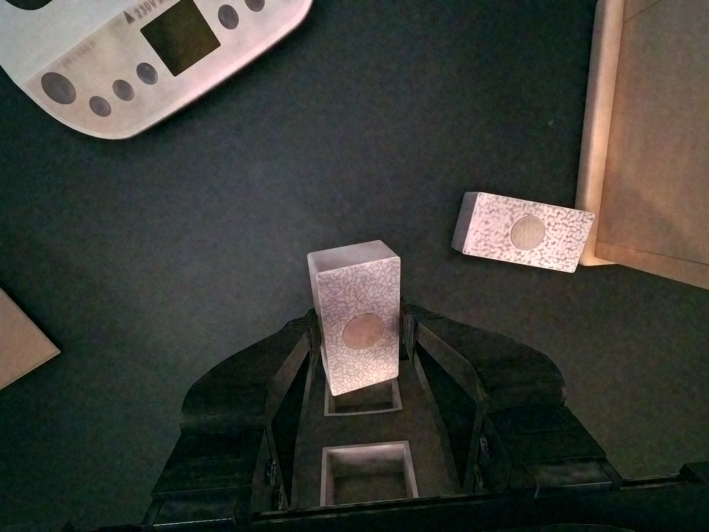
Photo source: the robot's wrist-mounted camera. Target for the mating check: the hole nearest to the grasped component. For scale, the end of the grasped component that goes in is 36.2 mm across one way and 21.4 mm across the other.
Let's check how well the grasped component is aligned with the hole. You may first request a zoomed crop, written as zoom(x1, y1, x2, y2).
zoom(240, 190, 480, 430)
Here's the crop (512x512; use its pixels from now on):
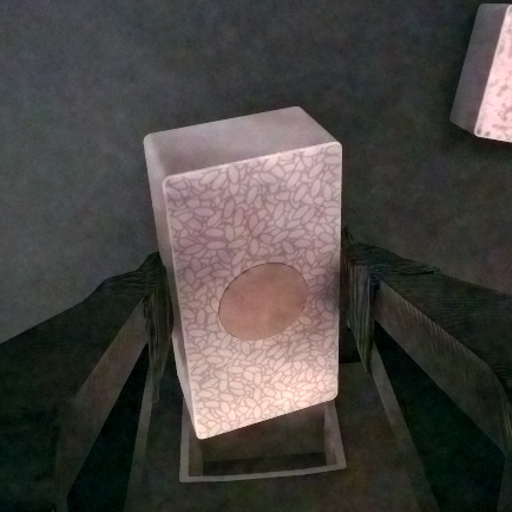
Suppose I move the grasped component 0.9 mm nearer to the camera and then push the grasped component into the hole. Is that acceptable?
No. Swing the grasped component's back end 7° nearer to the camera, pivoting on its leading end. Roll it 16° clockwise, as seen from its back end. Then make that move, and guide it straight in.
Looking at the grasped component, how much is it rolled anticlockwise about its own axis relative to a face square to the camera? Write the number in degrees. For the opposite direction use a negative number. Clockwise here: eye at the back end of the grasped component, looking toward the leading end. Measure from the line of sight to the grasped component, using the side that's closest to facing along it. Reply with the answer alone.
16
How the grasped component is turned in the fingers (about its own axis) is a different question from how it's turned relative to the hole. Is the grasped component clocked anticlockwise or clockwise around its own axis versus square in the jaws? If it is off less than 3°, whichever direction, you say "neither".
anticlockwise
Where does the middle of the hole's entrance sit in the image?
(259, 430)
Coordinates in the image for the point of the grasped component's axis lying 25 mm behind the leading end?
(250, 311)
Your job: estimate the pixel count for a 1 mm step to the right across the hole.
3.7
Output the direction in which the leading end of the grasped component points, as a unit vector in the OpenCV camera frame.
[0.06, 0.89, 0.46]
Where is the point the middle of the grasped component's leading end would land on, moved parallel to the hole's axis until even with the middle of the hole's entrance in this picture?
(260, 427)
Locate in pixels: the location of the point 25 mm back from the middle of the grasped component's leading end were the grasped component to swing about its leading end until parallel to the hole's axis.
(248, 320)
